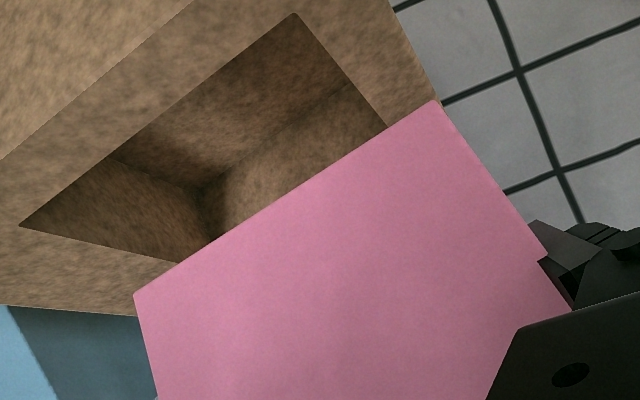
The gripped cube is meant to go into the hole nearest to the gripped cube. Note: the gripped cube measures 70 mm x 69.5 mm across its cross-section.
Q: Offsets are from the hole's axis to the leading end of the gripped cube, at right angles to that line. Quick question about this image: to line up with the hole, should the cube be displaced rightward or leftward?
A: It should be displaced leftward.
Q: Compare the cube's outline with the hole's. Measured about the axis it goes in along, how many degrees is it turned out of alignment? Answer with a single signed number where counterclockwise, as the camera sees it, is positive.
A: -4 degrees
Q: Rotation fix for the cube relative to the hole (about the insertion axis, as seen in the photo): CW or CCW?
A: CCW
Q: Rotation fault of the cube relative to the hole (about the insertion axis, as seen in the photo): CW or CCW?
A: CW
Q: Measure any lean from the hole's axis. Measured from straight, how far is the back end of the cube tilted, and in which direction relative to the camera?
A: 3°, toward the camera
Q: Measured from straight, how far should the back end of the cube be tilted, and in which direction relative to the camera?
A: 3°, away from the camera
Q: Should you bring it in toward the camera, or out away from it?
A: In toward the camera
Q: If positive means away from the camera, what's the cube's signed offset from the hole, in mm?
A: +10 mm
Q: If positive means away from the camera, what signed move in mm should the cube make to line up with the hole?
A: -10 mm
